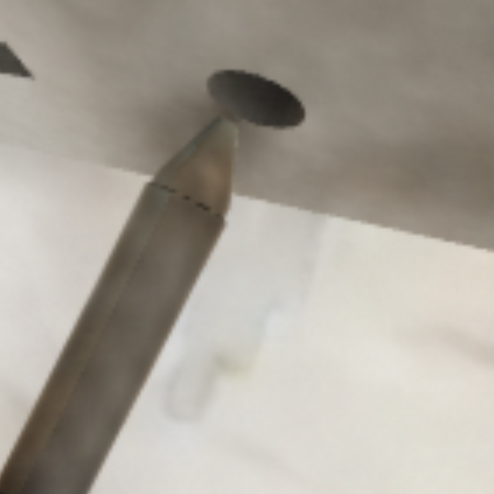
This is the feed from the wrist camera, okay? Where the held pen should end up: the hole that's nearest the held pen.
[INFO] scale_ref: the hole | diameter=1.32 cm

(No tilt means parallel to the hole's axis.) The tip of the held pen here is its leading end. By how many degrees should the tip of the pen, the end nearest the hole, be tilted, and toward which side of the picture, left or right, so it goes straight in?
4° to the left
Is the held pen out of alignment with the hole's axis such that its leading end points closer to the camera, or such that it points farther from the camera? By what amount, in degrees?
closer, 14°
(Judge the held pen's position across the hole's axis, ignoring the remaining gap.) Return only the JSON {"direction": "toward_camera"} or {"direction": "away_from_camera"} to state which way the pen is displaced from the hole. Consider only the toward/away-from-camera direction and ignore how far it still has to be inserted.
{"direction": "away_from_camera"}
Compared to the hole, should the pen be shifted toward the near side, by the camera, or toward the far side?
Toward the near side, 4.8 mm.
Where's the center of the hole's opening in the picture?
[255, 100]
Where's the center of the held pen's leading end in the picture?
[229, 118]
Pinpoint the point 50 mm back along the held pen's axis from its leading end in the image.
[59, 453]
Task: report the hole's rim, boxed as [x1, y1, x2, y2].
[206, 70, 305, 128]
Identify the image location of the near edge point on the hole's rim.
[265, 77]
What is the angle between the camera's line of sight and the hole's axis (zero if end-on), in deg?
64°
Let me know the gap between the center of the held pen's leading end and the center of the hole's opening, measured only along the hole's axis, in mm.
1.5 mm
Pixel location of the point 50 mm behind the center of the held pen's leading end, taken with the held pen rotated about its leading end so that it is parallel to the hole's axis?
[80, 472]
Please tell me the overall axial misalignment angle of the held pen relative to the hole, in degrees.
14°
